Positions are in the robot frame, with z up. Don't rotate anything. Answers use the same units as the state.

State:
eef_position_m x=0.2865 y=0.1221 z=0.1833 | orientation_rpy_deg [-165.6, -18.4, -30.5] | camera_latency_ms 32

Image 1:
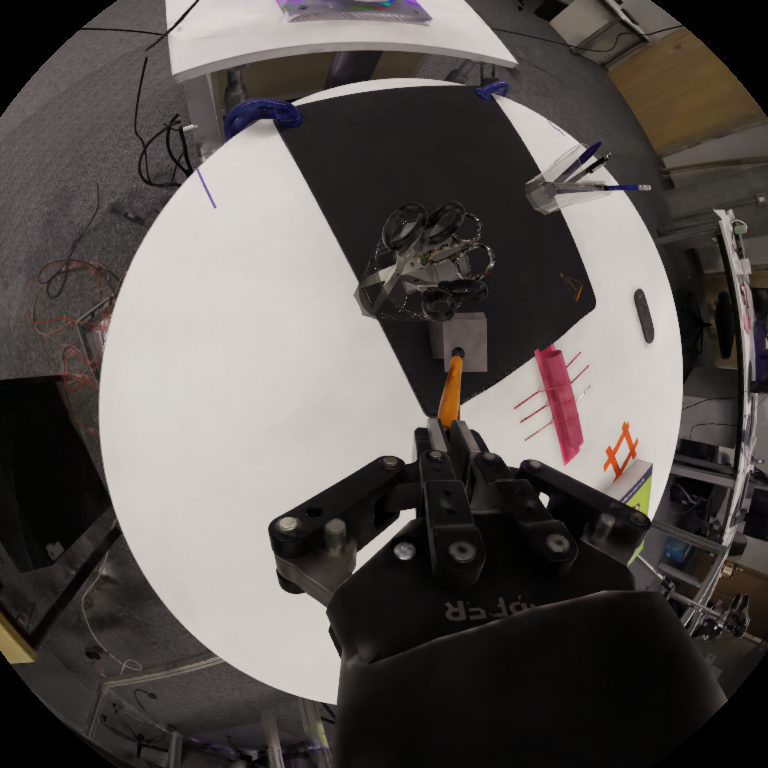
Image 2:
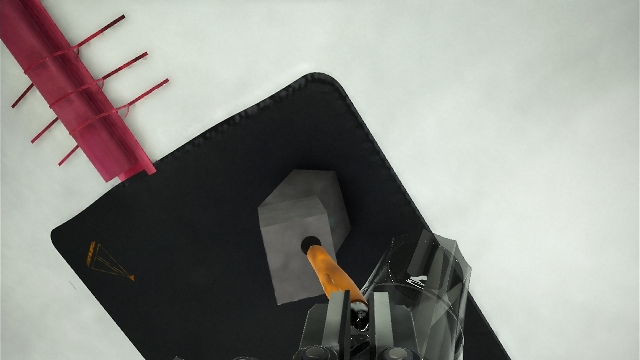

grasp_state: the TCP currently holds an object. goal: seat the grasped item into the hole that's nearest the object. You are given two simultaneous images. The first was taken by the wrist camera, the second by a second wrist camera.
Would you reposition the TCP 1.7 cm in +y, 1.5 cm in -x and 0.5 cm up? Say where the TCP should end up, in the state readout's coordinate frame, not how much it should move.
x=0.2715 y=0.1391 z=0.1883
